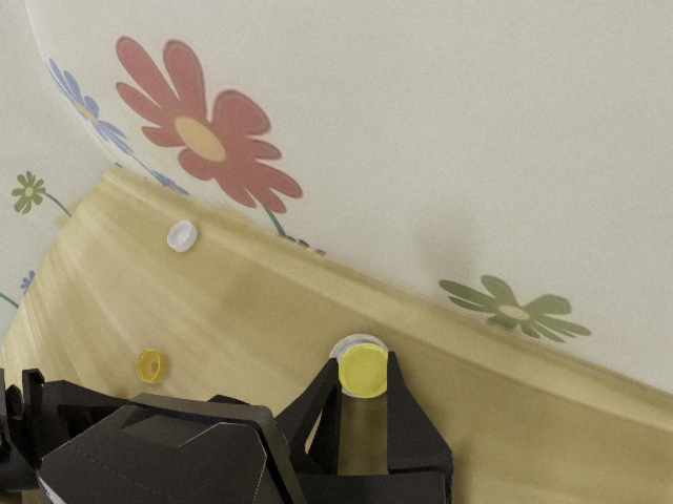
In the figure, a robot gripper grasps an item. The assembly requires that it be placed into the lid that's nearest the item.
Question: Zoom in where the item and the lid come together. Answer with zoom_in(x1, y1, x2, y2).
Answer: zoom_in(300, 300, 440, 440)
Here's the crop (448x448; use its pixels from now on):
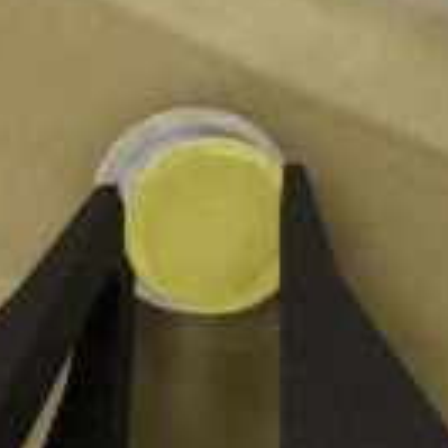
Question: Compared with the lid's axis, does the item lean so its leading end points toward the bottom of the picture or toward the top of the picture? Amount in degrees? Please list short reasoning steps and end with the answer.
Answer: Leading end at [220, 233]
10 mm back along its center line: [208, 222]
If it were straight, that would be at [214, 226]
The difference has a component of 5.0 px toward the top of the picture
At about 5.82 px/mm, that's 5.0 / 5.82 = 0.9 mm
Its rear end leans asin(0.9 / 10) = 5° that way, so its leading end points toward the bottom of the picture
=> 5 degrees down
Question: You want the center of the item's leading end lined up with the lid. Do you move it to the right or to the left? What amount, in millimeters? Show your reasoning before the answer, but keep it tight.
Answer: Leading end at [220, 233], lid at [191, 207]
Gap along the axis ≈ 10.4 mm
Pushed straight in, it lands at [225, 239]
Its miss has a component of 33.2 px to the right
Scale that way ≈ 5.31 px/mm
Offset = 33.2 / 5.31 = 6.3 mm
=> 6.3 mm left
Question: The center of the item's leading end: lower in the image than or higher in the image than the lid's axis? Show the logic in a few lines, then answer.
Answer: Leading end at [220, 233], lid at [191, 207]
Gap along the axis ≈ 10.4 mm
Pushed straight in, it lands at [225, 239]
Its miss has a component of 33.4 px toward the bottom of the picture
Scale that way ≈ 5.16 px/mm
Offset = 33.4 / 5.16 = 6.5 mm
=> Lower
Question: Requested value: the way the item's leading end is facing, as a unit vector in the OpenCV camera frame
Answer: [0.29, 0.55, 0.78]
